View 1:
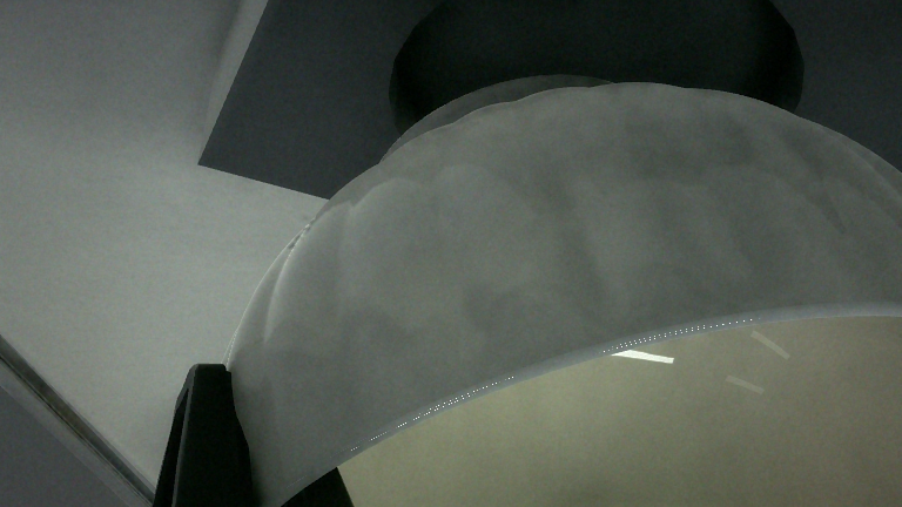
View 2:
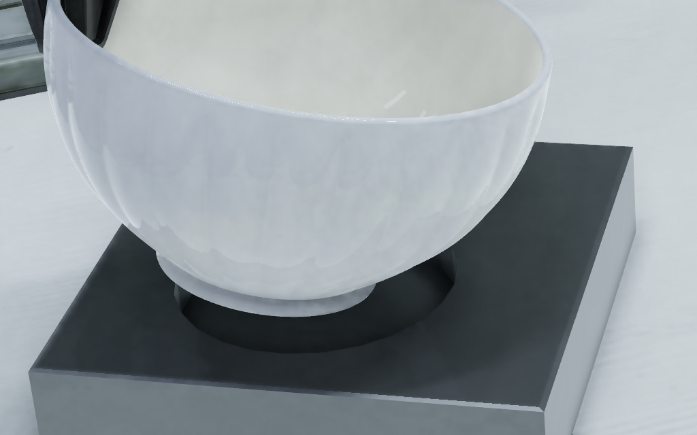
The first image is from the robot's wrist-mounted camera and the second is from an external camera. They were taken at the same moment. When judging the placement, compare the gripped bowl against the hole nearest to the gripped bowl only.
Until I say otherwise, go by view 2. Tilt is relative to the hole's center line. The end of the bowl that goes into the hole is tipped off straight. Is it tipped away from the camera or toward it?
toward

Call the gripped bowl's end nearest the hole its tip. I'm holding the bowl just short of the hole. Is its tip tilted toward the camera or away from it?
Toward the camera.

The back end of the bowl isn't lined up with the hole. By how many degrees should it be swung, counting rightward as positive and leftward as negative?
-13°

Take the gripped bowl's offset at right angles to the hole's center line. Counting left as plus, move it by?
-11.8 mm

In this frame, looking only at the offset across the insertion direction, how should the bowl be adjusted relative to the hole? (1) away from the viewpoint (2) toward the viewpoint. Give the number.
1

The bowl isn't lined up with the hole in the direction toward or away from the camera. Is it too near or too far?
Too near

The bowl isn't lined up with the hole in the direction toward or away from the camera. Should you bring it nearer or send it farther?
Farther
